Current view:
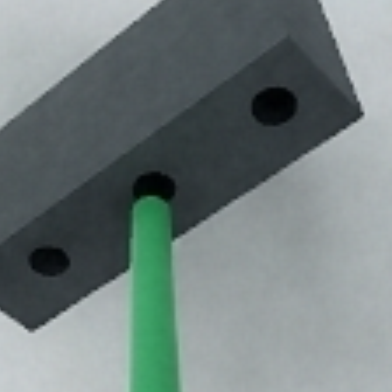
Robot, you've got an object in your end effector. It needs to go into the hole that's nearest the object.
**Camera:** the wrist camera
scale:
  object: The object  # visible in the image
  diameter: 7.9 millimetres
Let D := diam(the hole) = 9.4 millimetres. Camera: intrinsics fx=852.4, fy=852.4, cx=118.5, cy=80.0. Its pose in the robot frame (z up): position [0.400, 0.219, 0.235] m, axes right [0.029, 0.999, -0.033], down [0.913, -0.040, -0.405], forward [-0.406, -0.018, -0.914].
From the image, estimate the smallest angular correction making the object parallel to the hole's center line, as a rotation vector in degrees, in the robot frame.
[0, 12, 0]
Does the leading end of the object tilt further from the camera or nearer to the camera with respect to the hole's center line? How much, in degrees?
Further, 12°
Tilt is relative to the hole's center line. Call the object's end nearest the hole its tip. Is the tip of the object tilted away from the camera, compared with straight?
Yes
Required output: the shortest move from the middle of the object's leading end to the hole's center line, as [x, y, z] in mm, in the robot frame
[-0.5, 0.8, 0.7]
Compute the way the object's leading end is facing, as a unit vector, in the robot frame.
[-0.70, 0.02, -0.71]
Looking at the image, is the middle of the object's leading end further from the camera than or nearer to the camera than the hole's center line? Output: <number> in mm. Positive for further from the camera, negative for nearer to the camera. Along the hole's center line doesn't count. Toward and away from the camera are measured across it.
+0.9
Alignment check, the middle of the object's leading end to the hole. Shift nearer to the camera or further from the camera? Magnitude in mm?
Nearer, 0.9 mm
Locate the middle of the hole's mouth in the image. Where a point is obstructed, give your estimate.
(154, 189)
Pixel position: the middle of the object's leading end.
(151, 212)
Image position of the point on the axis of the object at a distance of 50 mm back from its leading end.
(154, 376)
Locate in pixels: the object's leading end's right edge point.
(170, 212)
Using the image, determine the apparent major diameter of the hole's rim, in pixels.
44 px
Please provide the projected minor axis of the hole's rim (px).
34 px
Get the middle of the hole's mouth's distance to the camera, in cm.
18.4 cm
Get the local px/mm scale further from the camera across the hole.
3.6
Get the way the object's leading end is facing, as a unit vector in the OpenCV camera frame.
[0.02, -0.36, 0.93]
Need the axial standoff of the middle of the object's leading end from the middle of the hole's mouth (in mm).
6.5 mm
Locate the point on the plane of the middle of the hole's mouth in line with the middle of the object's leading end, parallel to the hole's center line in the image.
(150, 192)
